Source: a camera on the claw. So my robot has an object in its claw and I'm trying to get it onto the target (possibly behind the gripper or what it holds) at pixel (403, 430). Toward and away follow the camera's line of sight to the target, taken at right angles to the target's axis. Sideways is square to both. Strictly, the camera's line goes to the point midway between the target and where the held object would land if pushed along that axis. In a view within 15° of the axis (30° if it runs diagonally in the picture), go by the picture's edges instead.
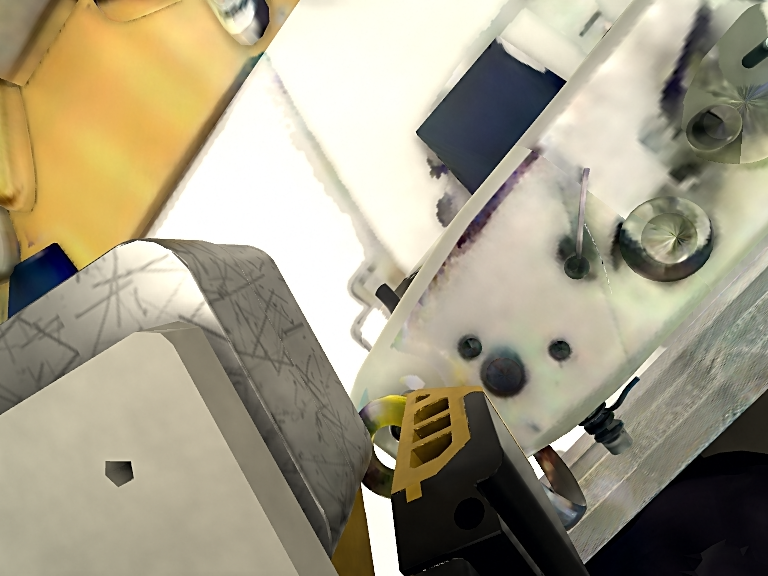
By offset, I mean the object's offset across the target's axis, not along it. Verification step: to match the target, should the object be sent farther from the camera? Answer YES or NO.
NO
